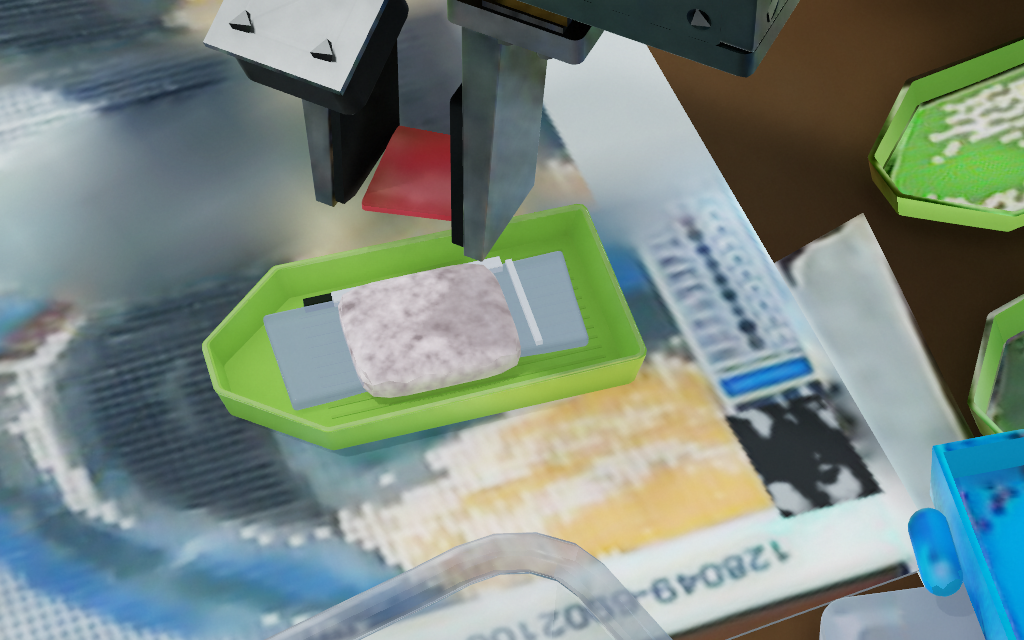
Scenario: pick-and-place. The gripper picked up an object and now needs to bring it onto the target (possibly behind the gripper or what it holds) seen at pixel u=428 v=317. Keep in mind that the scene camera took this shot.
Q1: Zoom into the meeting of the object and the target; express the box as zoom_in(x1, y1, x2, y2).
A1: zoom_in(90, 40, 600, 550)
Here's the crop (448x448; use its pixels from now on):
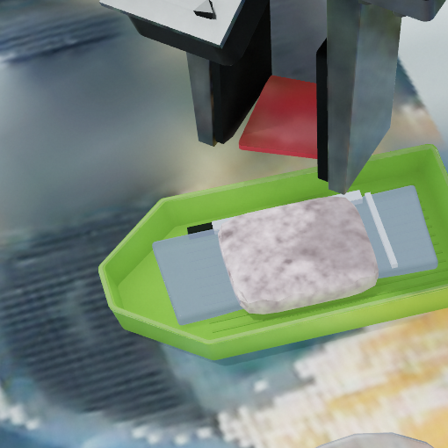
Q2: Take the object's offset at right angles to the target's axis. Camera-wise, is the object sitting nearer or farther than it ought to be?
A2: nearer
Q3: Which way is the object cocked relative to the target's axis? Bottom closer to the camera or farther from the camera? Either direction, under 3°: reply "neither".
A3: neither
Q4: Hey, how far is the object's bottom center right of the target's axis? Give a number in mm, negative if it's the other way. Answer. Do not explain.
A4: +2
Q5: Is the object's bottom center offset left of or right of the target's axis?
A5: right
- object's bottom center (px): (300, 123)
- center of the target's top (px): (297, 243)
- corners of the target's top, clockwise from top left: (219, 216), (346, 189), (376, 270), (246, 298)
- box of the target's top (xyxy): [219, 189, 376, 298]
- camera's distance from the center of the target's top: 69.6 cm
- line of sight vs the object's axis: 45°
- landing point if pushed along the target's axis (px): (307, 268)
